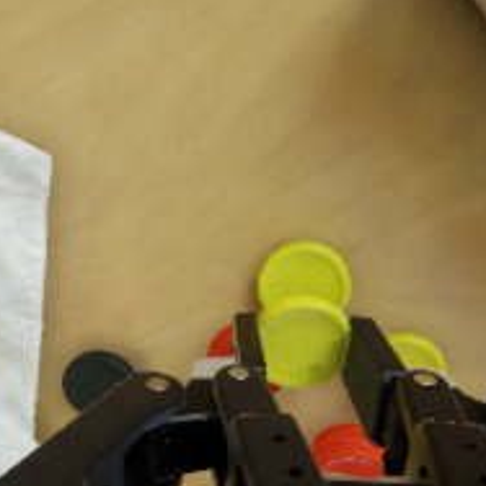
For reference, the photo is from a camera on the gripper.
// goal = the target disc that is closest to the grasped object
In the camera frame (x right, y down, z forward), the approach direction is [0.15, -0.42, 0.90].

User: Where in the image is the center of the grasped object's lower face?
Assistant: (298, 338)
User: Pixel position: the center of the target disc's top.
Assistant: (303, 289)
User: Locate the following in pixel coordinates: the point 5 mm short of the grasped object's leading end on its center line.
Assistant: (300, 347)
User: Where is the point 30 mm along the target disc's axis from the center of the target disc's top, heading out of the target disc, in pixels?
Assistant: (304, 330)
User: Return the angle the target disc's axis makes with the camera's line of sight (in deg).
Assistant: 24°
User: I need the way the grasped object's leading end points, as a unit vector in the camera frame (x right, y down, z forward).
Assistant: [0.02, -0.51, 0.86]
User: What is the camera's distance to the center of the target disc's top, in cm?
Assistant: 19.2 cm
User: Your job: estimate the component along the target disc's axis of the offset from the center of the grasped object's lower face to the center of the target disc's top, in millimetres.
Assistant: 22.4 mm
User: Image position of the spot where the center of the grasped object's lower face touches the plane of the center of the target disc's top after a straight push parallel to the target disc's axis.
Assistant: (298, 307)
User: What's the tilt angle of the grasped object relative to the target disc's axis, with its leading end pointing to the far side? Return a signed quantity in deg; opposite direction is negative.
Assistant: -6
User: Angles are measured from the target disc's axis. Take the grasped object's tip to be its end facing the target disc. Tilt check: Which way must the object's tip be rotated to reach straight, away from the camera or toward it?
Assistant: The tip must be rotated 6° away from the camera.
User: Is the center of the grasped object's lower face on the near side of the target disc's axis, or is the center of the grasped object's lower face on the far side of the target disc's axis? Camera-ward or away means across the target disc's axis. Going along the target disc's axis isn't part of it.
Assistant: far side
